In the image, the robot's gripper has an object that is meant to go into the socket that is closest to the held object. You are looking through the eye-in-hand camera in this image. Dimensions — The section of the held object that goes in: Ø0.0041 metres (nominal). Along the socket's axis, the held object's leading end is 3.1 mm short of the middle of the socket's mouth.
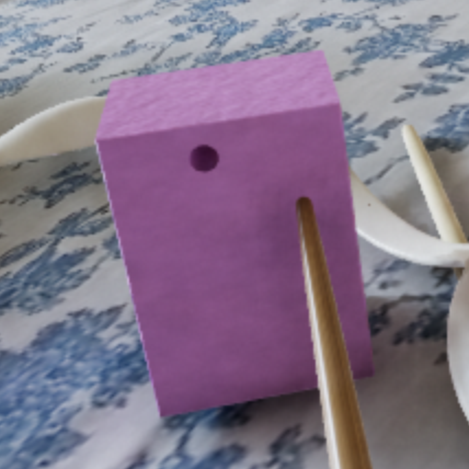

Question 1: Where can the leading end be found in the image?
x=303, y=201

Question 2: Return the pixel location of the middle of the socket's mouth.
x=204, y=158

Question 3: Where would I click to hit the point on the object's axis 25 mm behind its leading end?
x=319, y=291

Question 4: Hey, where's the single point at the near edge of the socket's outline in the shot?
x=202, y=145

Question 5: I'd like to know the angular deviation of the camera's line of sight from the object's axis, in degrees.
35

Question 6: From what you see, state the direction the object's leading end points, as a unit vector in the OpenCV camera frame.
[-0.19, -0.50, 0.85]

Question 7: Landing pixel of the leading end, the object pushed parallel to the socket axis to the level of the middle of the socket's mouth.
x=301, y=193

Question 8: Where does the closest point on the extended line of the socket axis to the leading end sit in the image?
x=203, y=165

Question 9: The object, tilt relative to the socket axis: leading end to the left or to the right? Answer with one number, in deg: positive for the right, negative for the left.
-1

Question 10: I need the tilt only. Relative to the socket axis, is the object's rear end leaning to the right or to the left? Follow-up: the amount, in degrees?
1° right

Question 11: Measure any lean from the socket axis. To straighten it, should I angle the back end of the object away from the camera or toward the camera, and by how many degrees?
Toward the camera, 9 degrees

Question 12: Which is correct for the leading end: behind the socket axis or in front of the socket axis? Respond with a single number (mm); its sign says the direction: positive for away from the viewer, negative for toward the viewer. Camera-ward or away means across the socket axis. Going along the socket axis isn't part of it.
8.8
